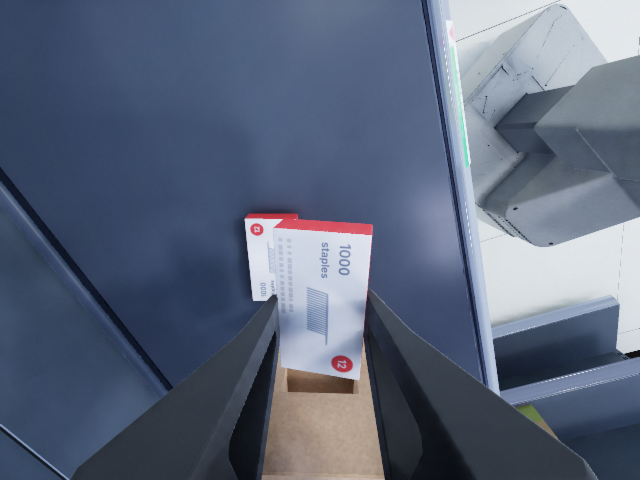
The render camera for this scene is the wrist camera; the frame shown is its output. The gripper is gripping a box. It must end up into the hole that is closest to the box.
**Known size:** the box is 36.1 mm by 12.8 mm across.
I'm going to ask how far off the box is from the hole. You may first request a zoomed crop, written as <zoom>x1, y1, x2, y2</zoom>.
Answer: <zoom>80, 100, 460, 480</zoom>
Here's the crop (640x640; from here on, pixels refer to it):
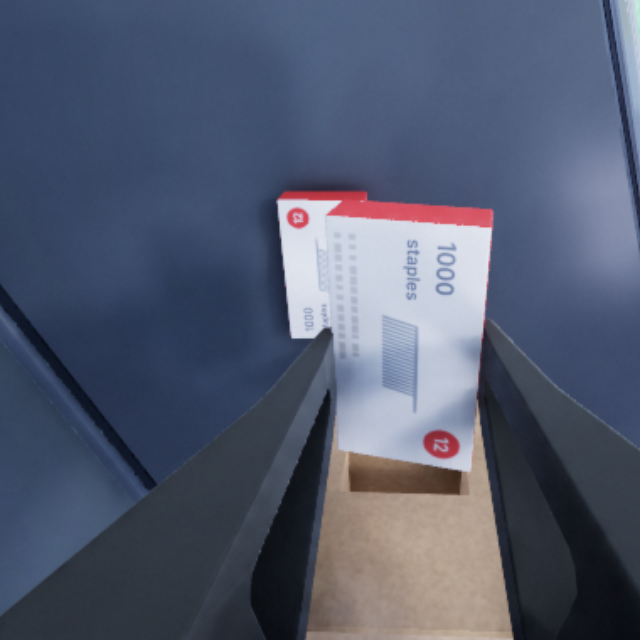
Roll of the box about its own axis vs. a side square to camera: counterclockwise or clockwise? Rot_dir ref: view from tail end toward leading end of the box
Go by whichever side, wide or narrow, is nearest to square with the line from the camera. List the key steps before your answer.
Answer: Across its leading end, its midline runs from (344, 432) to (472, 453)
Square to the camera, that would run from (342, 441) to (471, 444)
So it's rolled about 10° clockwise
Final answer: clockwise
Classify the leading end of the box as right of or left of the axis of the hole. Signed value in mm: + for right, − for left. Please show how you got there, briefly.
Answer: Leading end at (406, 442), hole at (405, 468)
Gap along the axis ≈ 30.2 mm
Pushed straight in, it lands at (405, 518)
Its miss has a component of 1.2 px right
Scale that way ≈ 3.11 px/mm
Offset = 1.2 / 3.11 = 0.4 mm
Final answer: 0.4
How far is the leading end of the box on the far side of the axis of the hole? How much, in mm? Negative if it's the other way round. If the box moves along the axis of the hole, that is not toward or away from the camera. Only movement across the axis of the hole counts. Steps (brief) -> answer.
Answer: Leading end at (406, 442), hole at (405, 468)
Gap along the axis ≈ 30.2 mm
Pushed straight in, it lands at (405, 518)
Its miss has a component of 49.7 px towards the camera
Scale that way ≈ 2.81 px/mm
Offset = 49.7 / 2.81 = 17.7 mm
Final answer: -17.7
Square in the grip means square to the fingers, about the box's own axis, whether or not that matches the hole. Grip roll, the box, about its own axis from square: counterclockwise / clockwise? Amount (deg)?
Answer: clockwise, 11 degrees
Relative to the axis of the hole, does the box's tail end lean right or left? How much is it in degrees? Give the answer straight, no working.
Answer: 0 degrees
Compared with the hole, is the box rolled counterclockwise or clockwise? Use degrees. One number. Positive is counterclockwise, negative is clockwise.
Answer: -10
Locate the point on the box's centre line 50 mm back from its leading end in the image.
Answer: (409, 281)
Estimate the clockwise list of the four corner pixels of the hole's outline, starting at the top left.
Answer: (347, 445), (463, 448), (469, 495), (339, 491)
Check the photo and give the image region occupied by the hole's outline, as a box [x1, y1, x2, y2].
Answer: [339, 445, 469, 495]
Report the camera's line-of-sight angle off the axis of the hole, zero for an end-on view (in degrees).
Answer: 41 degrees
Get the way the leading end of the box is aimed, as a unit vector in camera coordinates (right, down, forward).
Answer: [-0.01, 0.93, 0.36]
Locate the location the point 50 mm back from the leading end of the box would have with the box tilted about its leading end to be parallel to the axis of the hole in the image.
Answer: (410, 282)
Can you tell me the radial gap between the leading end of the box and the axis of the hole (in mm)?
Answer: 17.7 mm
